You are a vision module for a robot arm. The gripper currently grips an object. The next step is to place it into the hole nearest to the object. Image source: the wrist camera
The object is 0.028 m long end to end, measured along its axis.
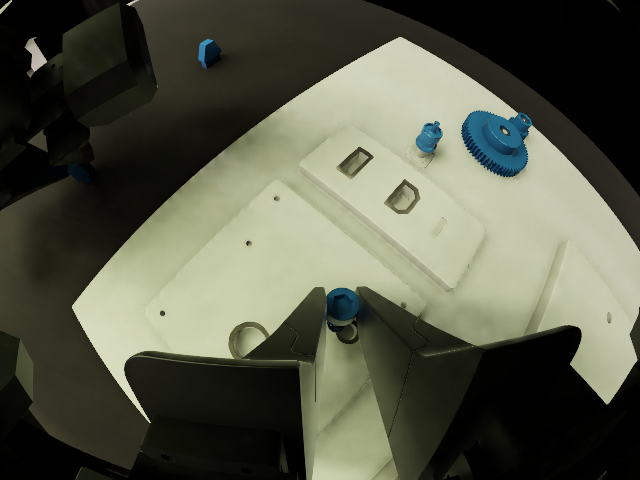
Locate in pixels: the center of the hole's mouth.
x=348, y=331
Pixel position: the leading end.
x=336, y=323
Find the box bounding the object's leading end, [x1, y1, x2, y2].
[327, 314, 345, 332]
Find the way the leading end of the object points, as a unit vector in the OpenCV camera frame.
[-0.03, 0.53, 0.85]
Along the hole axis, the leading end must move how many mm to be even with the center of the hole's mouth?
Can't tell exactly when looking along the axis: about 0 to 14 mm. A side view would settle it.
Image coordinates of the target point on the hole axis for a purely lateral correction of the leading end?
x=352, y=330
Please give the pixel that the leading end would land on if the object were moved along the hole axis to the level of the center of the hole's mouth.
x=333, y=325
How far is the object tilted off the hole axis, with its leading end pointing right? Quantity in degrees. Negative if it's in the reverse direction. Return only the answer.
1
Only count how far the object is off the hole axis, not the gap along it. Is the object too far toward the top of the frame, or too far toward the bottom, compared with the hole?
Too far toward the top
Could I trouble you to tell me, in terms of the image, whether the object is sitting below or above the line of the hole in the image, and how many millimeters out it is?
Above, 3.3 mm
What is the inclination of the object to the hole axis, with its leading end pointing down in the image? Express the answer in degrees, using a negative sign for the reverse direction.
12
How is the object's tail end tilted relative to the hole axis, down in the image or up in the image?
up
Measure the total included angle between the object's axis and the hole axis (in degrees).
12
